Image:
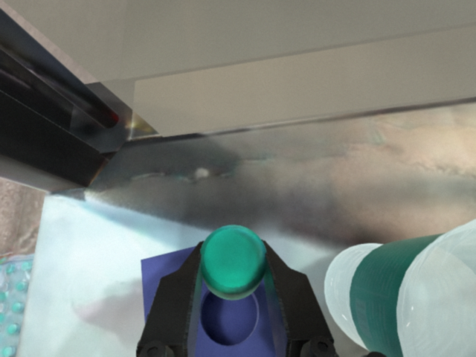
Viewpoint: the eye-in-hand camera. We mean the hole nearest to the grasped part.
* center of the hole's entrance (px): (229, 310)
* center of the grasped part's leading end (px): (232, 266)
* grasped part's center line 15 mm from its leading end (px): (233, 257)
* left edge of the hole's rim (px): (199, 310)
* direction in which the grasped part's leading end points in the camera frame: [-0.04, 0.54, 0.84]
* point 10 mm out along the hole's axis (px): (229, 308)
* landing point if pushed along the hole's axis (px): (232, 275)
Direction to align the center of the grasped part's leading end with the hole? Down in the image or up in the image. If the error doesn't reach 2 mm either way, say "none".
down
